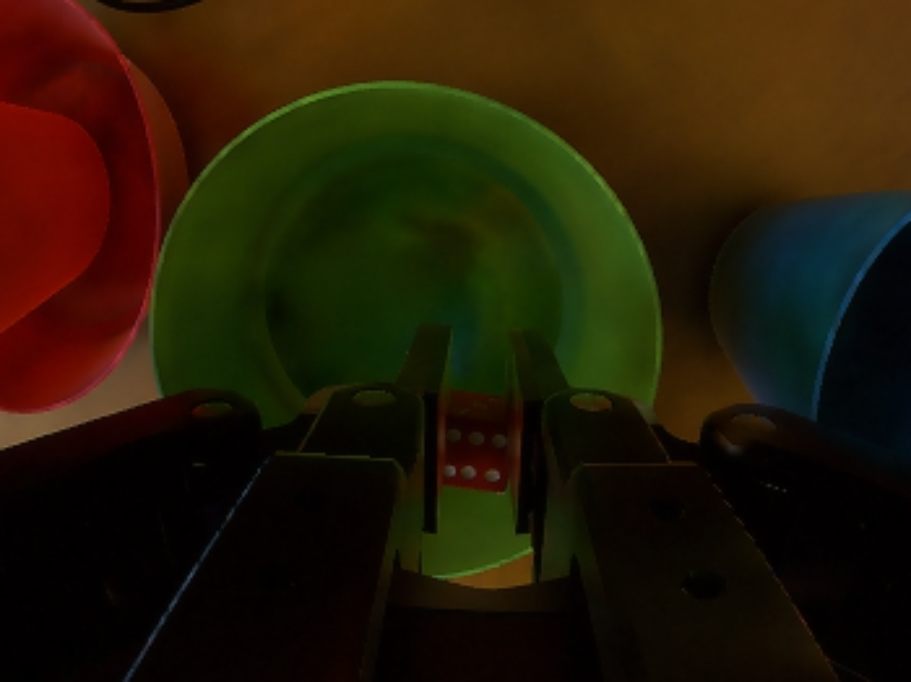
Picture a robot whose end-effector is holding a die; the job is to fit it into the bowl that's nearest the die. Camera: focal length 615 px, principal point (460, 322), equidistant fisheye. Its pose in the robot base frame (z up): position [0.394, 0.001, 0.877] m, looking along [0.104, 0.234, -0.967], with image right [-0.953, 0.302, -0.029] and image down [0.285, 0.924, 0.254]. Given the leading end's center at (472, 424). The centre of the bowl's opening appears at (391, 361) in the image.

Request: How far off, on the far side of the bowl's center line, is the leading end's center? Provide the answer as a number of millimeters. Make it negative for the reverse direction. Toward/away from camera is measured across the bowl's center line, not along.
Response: 4.1

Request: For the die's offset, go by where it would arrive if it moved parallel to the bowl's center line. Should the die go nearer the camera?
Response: Yes

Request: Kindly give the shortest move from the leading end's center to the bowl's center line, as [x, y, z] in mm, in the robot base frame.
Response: [14.5, -13.0, 0.0]

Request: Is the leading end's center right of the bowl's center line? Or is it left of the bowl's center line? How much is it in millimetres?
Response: Right, 19.1 mm

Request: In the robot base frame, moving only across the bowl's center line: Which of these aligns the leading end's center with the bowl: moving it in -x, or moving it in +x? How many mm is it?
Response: +x, 14.5 mm

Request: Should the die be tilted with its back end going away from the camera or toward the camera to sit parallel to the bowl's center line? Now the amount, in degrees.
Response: 0 degrees

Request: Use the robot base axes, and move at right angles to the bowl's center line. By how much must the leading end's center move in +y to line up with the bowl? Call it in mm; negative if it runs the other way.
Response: -13.0

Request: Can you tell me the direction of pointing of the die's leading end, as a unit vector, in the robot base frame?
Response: [-0.01, 0.00, -1.00]

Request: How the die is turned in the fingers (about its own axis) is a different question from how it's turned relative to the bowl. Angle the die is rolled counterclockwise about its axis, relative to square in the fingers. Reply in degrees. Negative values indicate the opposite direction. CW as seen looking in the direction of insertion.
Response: -6

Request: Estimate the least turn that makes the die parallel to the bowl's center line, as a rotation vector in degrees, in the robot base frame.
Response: [0, 0, 0]

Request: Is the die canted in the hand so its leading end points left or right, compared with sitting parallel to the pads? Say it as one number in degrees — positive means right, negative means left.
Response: 1

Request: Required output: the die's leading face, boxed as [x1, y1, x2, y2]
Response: [430, 385, 515, 460]

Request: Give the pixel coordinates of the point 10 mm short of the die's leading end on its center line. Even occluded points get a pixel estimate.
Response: (471, 446)

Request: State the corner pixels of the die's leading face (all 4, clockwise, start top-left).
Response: (439, 385), (515, 396), (503, 460), (430, 450)

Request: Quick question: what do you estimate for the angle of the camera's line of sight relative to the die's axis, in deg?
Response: 24 degrees

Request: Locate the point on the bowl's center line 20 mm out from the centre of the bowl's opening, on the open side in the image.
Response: (377, 395)

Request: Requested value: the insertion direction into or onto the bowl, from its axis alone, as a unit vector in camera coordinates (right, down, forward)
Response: [0.03, -0.25, 0.97]

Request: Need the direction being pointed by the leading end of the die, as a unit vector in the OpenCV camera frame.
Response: [0.04, -0.25, 0.97]

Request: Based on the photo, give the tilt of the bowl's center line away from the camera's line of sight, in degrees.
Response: 20 degrees

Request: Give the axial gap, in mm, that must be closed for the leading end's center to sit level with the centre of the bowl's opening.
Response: 14.5 mm

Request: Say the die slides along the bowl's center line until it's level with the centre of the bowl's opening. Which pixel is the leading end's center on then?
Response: (472, 397)

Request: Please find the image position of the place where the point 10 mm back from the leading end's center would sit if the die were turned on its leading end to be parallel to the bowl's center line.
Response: (471, 446)

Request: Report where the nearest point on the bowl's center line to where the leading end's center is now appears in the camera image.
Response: (381, 385)

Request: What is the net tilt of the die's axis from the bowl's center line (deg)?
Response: 0 degrees
